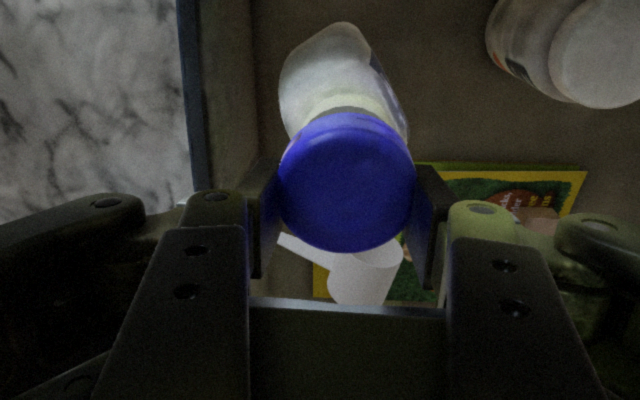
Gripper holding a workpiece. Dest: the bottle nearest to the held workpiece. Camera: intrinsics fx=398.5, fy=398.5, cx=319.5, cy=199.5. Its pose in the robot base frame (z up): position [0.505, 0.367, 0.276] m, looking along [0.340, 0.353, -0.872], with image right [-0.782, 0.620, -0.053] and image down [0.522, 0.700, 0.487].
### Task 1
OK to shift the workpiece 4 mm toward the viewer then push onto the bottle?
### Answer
Not yet. That move goes the wrong way. Move the workpiece 4 mm away from the viewer. Then guide it straight on.

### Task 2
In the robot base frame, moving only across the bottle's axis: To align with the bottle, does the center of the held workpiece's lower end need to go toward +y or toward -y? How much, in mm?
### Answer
3 mm +y

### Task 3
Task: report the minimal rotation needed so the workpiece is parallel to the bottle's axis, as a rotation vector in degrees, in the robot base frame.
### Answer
[1, 0, 0]

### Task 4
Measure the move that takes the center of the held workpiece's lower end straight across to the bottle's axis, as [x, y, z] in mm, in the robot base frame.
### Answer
[2.1, 3.1, 0.0]

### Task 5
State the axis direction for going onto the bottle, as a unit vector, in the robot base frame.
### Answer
[0.00, 0.00, -1.00]

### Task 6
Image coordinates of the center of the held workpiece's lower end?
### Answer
(345, 173)

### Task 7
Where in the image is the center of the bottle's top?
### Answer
(346, 154)

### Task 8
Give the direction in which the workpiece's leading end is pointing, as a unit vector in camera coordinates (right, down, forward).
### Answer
[0.05, -0.50, 0.87]

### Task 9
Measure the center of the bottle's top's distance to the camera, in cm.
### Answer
14.7 cm

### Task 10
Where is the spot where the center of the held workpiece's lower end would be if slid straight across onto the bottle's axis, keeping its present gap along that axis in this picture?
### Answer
(346, 184)

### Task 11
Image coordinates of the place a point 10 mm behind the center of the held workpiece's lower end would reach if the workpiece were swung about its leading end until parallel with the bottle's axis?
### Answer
(345, 188)

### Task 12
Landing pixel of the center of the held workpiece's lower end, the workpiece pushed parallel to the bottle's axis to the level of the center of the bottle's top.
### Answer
(345, 144)

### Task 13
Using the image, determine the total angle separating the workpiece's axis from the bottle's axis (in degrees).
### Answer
1
